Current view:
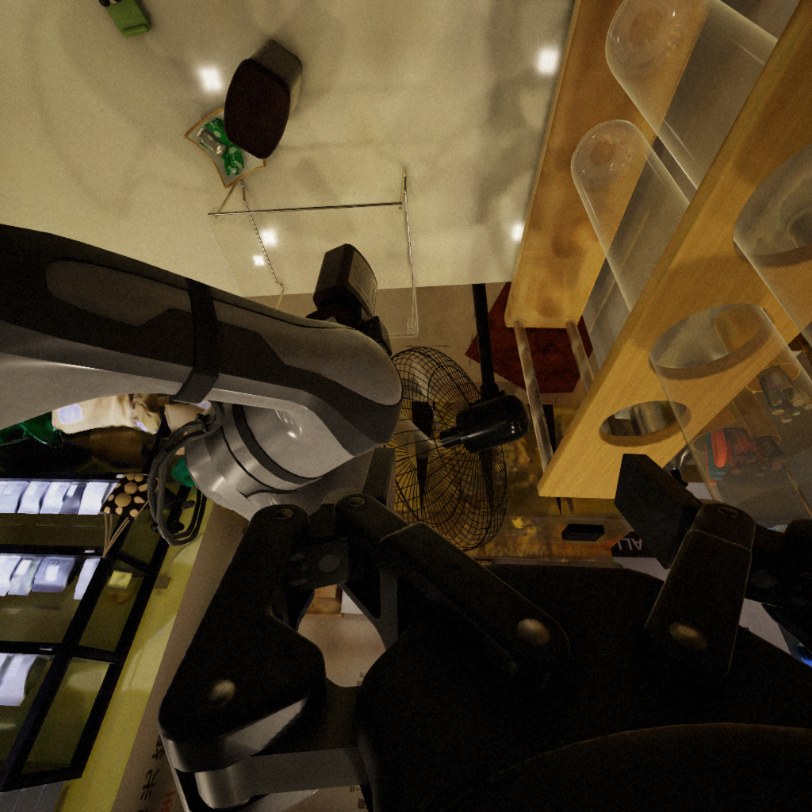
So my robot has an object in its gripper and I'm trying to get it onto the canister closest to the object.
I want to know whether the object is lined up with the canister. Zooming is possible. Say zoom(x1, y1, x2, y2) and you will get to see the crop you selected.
zoom(280, 250, 410, 380)
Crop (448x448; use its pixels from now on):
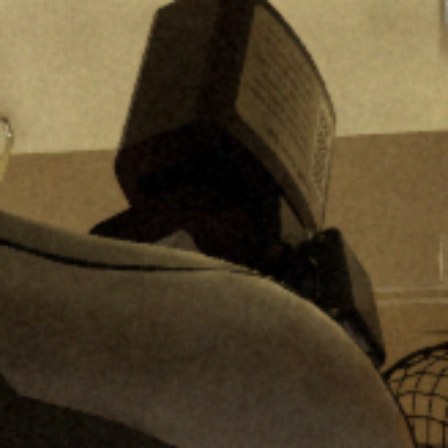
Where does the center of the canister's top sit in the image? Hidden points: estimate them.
(219, 217)
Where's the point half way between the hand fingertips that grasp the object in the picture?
(204, 244)
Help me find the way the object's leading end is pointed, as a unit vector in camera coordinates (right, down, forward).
[-0.15, -0.77, 0.62]
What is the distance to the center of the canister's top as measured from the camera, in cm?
61.6 cm
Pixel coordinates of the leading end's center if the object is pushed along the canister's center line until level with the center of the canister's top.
(218, 217)
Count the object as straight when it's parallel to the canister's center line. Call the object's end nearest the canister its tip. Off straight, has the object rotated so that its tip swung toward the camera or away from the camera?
Away from the camera
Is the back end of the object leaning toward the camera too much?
Yes
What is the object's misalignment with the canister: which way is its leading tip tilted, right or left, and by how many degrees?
Left, 9.7 degrees
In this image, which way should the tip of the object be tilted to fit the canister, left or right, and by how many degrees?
Right, 9.7 degrees
